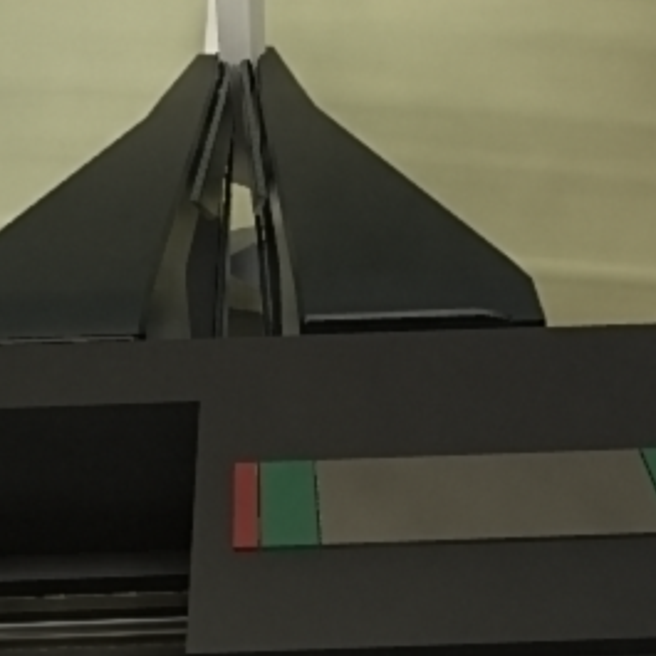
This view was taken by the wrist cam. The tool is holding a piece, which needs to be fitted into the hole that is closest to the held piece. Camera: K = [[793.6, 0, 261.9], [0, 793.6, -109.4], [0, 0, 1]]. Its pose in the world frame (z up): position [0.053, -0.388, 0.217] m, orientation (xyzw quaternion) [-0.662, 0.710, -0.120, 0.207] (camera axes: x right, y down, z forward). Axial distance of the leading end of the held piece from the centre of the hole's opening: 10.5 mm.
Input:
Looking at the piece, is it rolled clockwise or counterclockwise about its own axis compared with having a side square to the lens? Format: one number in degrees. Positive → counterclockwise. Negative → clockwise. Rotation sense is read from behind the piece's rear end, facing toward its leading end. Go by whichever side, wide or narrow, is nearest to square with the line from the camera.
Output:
-30
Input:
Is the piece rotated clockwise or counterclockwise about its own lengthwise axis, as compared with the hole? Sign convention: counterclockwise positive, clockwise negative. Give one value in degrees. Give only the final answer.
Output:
19
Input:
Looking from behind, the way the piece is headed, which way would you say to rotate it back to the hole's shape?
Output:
Clockwise.
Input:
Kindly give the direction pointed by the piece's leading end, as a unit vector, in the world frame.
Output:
[-0.69, 0.09, -0.72]
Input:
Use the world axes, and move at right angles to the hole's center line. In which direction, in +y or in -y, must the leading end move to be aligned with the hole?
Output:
-y
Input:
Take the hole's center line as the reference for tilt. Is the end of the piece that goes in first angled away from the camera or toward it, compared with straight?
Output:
away
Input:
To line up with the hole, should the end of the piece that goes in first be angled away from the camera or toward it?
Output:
toward
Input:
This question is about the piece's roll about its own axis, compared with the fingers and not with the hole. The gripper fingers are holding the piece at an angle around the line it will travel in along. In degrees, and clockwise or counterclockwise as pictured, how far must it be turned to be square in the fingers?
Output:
28 degrees, counterclockwise
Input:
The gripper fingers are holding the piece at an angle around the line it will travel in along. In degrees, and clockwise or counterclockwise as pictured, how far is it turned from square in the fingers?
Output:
28 degrees, clockwise
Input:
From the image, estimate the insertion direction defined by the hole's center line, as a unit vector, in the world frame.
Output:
[-0.84, 0.06, -0.54]
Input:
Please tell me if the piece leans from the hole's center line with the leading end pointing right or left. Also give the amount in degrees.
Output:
0°
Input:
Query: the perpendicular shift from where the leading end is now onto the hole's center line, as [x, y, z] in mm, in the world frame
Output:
[-5.8, -3.2, 8.7]
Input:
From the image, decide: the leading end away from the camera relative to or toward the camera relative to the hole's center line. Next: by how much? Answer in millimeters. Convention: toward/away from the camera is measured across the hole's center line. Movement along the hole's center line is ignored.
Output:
11 mm away
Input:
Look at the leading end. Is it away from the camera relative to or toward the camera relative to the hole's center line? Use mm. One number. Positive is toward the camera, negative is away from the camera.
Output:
-11
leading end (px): [247, 177]
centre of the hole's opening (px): [262, 264]
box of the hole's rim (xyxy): [214, 238, 310, 293]
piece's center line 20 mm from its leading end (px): [243, 83]
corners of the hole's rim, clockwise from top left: [214, 264], [262, 238], [310, 263], [261, 293]
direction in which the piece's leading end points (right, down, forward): [0.03, 0.94, 0.33]
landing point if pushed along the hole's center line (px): [250, 231]
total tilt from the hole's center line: 13°
